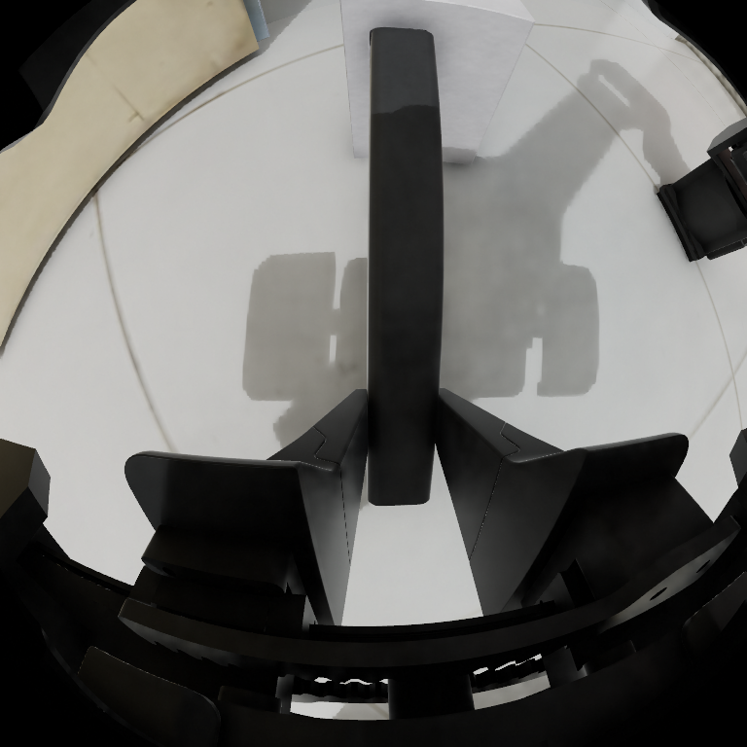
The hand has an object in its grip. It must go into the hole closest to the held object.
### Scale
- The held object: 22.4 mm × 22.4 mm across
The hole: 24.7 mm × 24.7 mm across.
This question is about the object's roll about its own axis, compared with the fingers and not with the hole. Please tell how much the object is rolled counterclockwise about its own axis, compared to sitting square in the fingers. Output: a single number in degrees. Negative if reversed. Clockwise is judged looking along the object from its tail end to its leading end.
-2
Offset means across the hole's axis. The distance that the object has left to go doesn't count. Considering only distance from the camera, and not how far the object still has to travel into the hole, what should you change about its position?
Move it farther from the camera
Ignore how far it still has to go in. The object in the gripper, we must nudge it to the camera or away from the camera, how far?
Away from the camera, 5.6 mm.
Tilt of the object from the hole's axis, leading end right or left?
right
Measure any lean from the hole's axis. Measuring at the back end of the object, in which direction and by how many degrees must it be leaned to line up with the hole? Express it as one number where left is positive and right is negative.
-2°
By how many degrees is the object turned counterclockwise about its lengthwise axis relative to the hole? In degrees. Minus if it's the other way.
-3
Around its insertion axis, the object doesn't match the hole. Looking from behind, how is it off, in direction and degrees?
Clockwise by 3°
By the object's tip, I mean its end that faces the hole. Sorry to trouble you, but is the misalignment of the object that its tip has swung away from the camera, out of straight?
No
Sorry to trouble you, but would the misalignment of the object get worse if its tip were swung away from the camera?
No
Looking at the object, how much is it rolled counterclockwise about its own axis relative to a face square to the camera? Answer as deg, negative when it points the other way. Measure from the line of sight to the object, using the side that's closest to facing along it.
-7
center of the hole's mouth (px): (399, 51)
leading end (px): (400, 45)
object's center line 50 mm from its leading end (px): (403, 147)
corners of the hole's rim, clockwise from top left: (367, 27), (434, 30), (426, 74), (368, 72)
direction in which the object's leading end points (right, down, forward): [0.01, -0.97, -0.23]
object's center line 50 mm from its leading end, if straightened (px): (406, 125)
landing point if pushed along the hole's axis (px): (400, 40)
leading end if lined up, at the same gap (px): (399, 56)
